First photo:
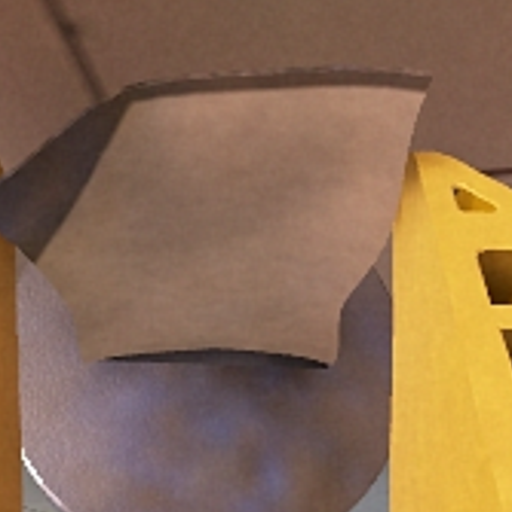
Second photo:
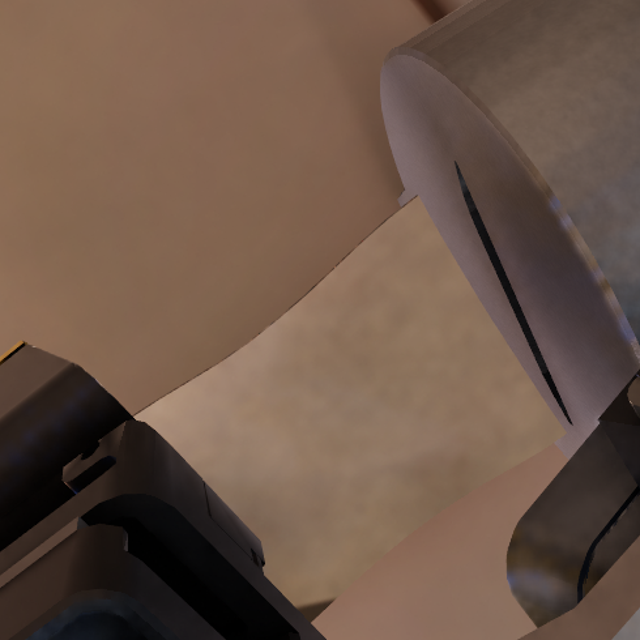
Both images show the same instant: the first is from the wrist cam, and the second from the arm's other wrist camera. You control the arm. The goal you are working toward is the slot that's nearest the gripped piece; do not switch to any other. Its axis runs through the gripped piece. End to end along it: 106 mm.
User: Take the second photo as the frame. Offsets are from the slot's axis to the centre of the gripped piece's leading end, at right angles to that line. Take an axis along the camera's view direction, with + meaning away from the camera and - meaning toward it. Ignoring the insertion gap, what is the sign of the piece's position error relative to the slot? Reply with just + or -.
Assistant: -
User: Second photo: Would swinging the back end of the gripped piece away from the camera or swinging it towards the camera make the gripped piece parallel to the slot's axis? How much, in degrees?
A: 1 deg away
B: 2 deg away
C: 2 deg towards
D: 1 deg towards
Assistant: C
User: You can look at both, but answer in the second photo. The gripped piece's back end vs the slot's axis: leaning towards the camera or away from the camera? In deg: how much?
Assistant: Away, 2 deg
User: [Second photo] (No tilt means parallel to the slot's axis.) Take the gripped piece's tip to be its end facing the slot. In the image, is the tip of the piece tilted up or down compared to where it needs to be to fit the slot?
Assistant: up
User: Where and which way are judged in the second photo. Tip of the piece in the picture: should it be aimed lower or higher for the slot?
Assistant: lower
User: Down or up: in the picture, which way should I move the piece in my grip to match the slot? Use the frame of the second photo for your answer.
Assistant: up
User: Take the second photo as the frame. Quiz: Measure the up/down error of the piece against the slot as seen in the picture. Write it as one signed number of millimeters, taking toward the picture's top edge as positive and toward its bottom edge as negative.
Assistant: -1.2 mm
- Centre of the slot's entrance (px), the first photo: (207, 352)
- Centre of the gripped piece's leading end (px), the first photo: (208, 355)
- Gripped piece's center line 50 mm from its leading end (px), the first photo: (210, 271)
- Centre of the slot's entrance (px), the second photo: (513, 300)
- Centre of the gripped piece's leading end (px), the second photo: (496, 318)
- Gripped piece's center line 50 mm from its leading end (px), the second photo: (277, 478)
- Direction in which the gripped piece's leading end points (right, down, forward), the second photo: [0.81, -0.59, -0.08]
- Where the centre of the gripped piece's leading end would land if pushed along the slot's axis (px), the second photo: (518, 305)
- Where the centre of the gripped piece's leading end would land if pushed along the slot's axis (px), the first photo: (206, 361)
